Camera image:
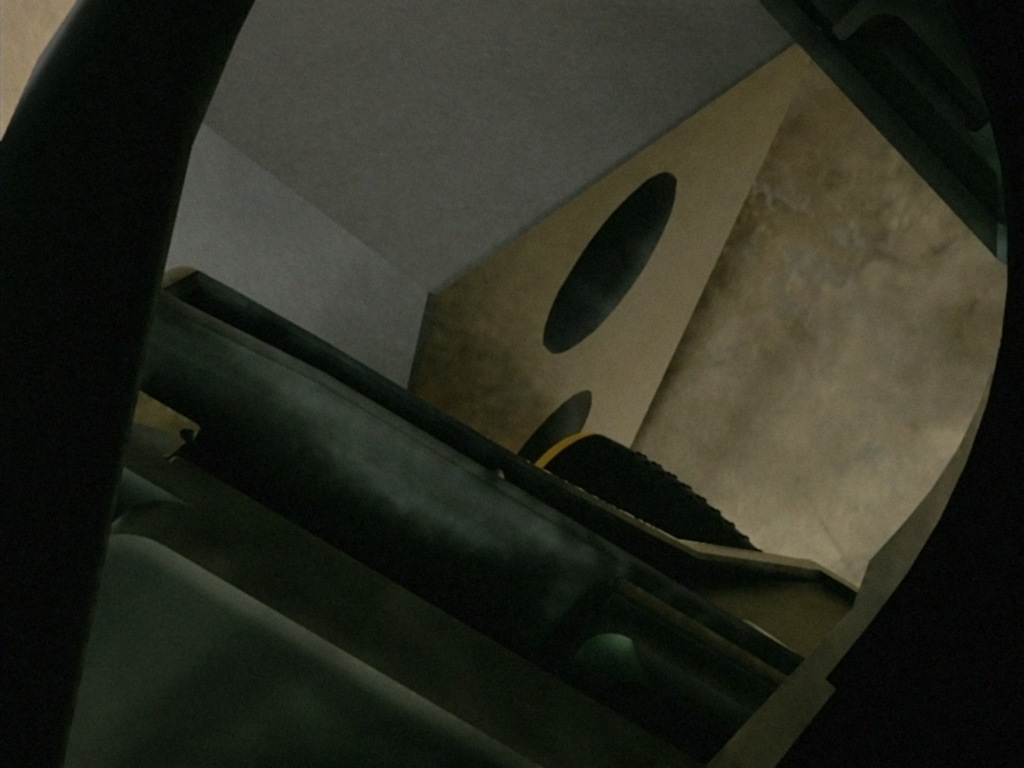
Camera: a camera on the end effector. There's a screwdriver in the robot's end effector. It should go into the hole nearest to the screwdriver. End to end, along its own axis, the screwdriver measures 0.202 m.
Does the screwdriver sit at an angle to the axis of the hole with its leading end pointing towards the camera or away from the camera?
away
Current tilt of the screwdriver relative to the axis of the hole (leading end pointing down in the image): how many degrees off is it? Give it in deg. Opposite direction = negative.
-6
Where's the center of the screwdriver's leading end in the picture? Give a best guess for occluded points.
[549, 468]
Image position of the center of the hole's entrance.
[538, 462]
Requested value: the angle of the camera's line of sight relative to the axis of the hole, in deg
76°
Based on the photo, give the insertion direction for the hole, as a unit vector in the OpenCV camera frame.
[-0.76, -0.58, 0.29]
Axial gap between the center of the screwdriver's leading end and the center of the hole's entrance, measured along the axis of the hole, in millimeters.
2.1 mm
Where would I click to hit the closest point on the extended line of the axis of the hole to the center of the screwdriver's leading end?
[548, 469]
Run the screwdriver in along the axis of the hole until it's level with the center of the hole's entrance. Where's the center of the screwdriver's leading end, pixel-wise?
[540, 461]
